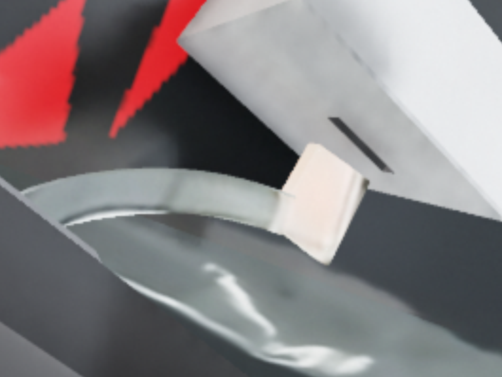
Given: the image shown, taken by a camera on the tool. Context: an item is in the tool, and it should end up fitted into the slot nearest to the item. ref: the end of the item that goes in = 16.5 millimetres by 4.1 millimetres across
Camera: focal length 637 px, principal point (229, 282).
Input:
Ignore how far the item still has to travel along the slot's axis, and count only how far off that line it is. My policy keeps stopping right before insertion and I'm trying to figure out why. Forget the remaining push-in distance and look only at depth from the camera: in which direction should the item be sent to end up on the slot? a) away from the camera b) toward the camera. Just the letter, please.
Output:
a

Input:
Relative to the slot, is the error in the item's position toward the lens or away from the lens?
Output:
Toward the lens

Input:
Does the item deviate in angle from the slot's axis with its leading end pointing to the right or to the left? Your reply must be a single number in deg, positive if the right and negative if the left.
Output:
0

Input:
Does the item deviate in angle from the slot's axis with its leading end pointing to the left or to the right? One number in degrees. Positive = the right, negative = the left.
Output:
0

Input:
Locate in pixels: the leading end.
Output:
(347, 162)

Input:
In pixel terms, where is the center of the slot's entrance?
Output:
(361, 145)

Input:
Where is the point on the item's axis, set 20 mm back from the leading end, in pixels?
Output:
(285, 241)

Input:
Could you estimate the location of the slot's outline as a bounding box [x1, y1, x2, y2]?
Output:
[326, 116, 395, 174]

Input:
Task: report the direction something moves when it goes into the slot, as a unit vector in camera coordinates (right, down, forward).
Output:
[0.61, -0.80, -0.01]

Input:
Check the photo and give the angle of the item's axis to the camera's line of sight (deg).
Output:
76

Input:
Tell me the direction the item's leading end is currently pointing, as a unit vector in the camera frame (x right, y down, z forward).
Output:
[0.61, -0.79, -0.01]

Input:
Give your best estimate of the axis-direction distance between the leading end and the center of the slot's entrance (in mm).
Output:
5.0

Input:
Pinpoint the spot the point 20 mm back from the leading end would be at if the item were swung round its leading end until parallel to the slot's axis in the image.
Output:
(286, 242)

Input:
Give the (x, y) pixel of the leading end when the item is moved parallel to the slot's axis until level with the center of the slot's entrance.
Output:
(362, 142)
